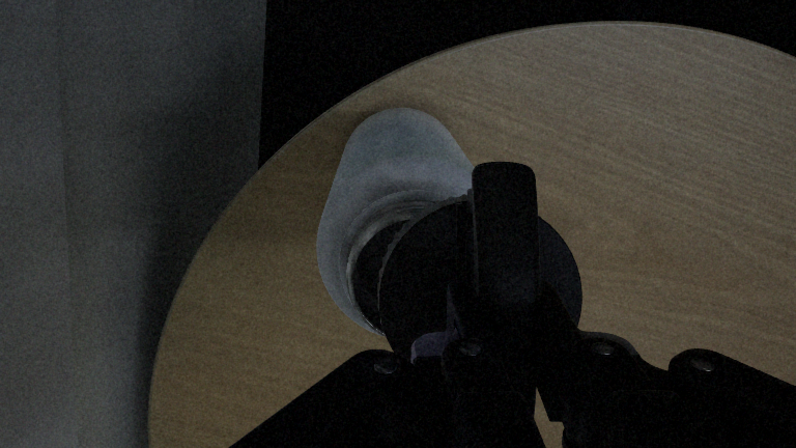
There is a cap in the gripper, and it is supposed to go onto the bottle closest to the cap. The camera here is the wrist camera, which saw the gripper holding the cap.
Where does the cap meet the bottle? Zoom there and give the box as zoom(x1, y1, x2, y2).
zoom(300, 40, 700, 440)
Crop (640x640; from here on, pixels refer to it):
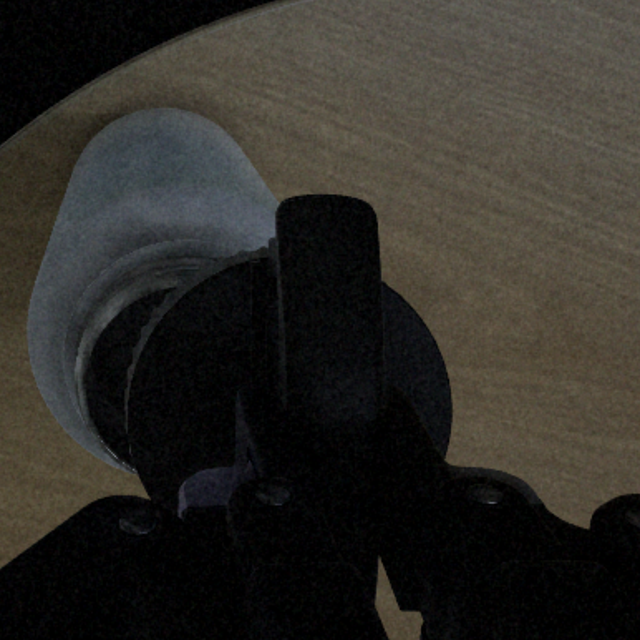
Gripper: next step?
Tilt the cap's back end 3 degrees to the left and 10 degrees further from the camera, pivoting on its leading end. Shift the cap 2.0 cm to the left and 0.3 cm further from the camera. Then guide it straight on.
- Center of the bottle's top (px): [189, 387]
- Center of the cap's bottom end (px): [275, 396]
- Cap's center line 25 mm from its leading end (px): [294, 423]
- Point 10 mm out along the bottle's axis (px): [191, 403]
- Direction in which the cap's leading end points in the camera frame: [-0.03, -0.11, 0.99]
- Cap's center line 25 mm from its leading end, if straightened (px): [293, 444]
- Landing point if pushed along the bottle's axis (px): [262, 358]
